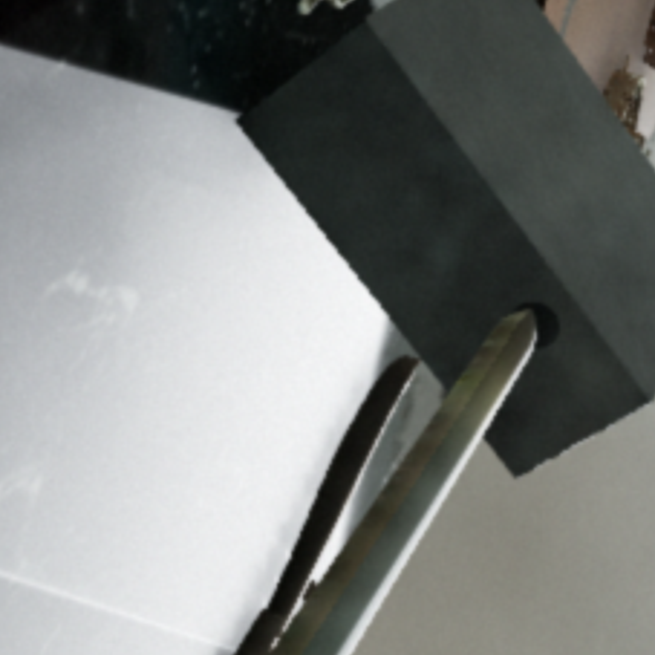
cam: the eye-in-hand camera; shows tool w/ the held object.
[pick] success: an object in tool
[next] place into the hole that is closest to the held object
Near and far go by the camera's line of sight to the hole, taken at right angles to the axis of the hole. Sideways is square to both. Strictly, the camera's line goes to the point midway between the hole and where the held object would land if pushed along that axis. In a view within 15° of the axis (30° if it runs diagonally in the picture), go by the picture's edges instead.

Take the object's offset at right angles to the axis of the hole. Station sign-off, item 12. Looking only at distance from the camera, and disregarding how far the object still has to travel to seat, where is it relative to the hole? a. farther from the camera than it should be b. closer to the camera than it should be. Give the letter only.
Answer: b
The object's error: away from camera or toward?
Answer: Toward the camera.
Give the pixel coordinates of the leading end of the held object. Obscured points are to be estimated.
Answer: (529, 313)
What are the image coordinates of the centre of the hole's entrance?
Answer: (534, 325)
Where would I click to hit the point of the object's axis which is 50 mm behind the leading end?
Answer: (403, 518)
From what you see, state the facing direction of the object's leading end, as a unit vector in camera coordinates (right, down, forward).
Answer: [0.21, -0.37, 0.90]
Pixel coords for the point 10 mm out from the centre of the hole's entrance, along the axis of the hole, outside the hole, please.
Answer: (514, 360)
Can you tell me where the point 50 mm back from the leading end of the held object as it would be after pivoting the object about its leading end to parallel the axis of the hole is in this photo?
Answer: (396, 541)
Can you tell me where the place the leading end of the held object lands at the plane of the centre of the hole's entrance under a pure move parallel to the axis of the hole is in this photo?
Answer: (539, 297)
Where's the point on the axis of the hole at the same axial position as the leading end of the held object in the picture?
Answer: (524, 341)
